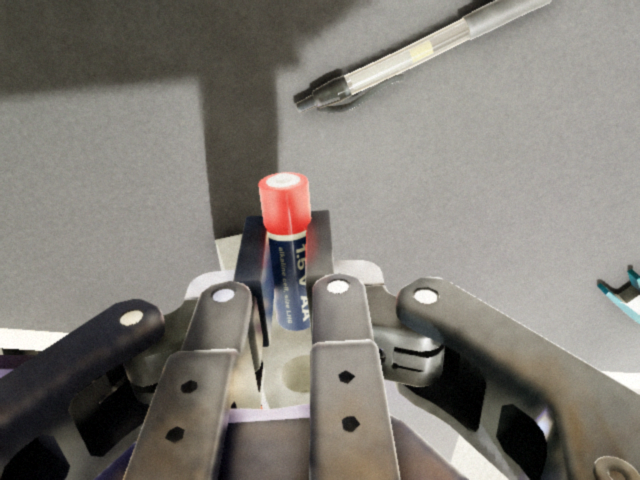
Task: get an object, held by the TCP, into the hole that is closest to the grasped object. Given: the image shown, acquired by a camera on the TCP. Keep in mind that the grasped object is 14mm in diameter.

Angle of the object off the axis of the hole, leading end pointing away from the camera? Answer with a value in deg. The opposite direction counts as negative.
-1

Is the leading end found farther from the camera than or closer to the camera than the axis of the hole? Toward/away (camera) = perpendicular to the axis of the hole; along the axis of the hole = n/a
closer

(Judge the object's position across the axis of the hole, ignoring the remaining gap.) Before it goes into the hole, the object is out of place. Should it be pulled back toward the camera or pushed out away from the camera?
Pushed out
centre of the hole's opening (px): (305, 373)
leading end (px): (297, 318)
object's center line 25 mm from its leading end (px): (291, 254)
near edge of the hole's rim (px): (307, 392)
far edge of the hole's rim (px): (303, 355)
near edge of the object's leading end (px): (299, 332)
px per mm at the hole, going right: 2.7
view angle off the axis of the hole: 43°
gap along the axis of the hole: 27.8 mm
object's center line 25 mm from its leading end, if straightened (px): (291, 255)
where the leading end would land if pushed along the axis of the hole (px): (304, 377)
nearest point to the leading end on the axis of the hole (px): (299, 314)
